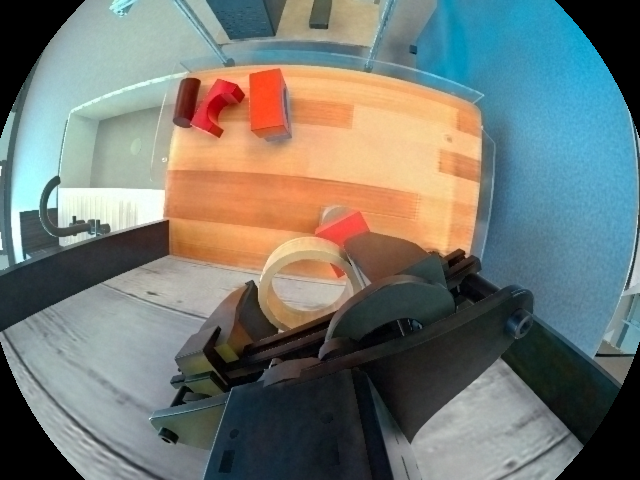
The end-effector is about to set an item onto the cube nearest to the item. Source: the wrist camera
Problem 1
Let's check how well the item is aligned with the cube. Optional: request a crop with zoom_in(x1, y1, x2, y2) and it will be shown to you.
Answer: zoom_in(210, 140, 430, 360)
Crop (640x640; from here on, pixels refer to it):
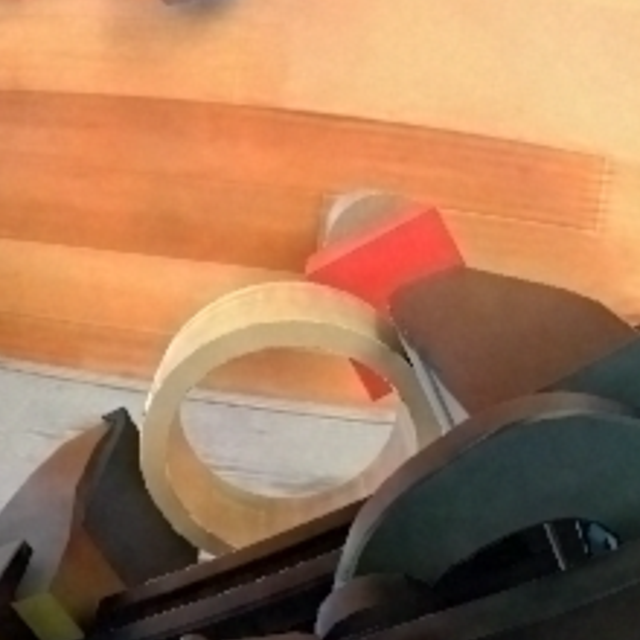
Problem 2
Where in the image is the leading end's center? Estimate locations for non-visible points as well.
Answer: [288, 408]
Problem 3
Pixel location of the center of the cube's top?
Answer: [404, 307]
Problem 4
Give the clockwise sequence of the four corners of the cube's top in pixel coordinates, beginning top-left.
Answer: [302, 277], [437, 205], [502, 336], [372, 404]
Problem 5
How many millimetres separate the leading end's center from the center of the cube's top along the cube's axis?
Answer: Unclear when looking along the axis: about 29 to 43 mm. A side view would settle it.
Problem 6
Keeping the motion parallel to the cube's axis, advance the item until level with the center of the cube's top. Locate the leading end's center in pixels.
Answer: [297, 355]
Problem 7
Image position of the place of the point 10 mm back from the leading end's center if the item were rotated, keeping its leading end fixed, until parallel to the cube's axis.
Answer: [284, 432]
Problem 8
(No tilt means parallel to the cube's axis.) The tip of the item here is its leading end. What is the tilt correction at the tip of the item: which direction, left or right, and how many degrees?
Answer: Right, 4.8°
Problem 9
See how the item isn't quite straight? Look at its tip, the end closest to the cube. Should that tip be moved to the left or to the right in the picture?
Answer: Right
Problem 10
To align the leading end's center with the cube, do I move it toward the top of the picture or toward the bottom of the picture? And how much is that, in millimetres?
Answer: Up, 9.7 mm
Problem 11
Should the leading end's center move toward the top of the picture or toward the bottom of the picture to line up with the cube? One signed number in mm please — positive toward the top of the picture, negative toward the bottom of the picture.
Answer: 9.7
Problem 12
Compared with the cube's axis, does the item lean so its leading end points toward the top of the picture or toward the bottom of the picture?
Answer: Up
